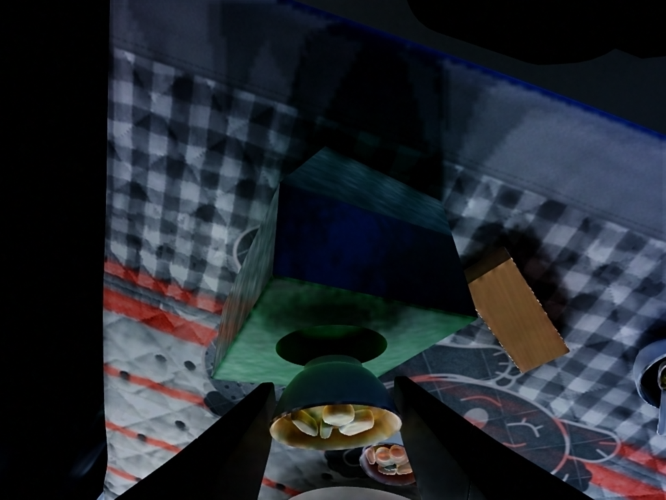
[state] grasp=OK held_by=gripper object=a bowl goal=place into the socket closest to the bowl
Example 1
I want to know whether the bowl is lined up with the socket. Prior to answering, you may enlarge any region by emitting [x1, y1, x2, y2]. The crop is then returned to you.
[240, 260, 440, 460]
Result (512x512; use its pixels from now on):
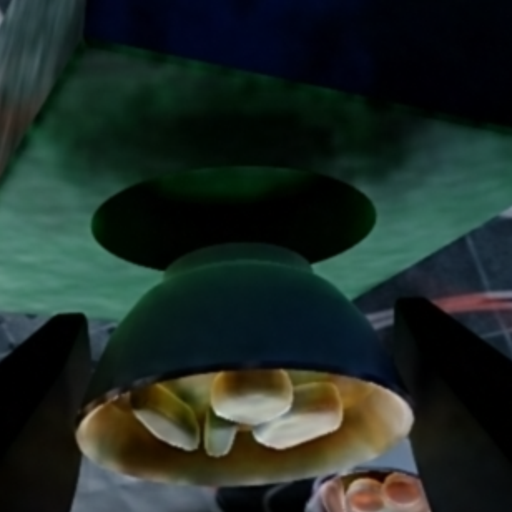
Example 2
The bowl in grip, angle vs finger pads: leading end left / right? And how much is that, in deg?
1° left
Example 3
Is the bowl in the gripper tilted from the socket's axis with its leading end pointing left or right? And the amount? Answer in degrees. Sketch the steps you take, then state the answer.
Leading end at (237, 279)
20 mm back along its center line: (245, 432)
If it were straight, that would be at (243, 438)
The difference has a component of 1.9 px right
At about 8.01 px/mm, that's 1.9 / 8.01 = 0.2 mm
Its rear end leans asin(0.2 / 20) = 1° that way, so its leading end points left
Answer: 1° left
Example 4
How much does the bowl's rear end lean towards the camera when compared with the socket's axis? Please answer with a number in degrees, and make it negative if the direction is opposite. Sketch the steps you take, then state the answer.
If it were straight, the bowl would be seen about 72° from end-on
It's seen about 64° from end-on
Its rear end leans 72 - 64 = 8° towards the camera, so its leading end points away from the camera
Answer: +8
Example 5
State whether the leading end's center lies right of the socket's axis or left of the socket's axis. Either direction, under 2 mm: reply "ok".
ok
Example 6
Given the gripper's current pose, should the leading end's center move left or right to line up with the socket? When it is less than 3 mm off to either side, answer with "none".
none
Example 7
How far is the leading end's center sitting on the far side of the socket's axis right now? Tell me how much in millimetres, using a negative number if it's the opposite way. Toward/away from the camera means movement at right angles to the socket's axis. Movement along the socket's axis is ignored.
+0.5
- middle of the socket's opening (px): (234, 227)
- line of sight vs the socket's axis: 69°
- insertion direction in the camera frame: [-0.04, -0.80, 0.60]
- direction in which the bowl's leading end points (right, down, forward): [-0.05, -0.71, 0.70]
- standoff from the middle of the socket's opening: 7.3 mm
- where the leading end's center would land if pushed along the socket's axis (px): (236, 229)
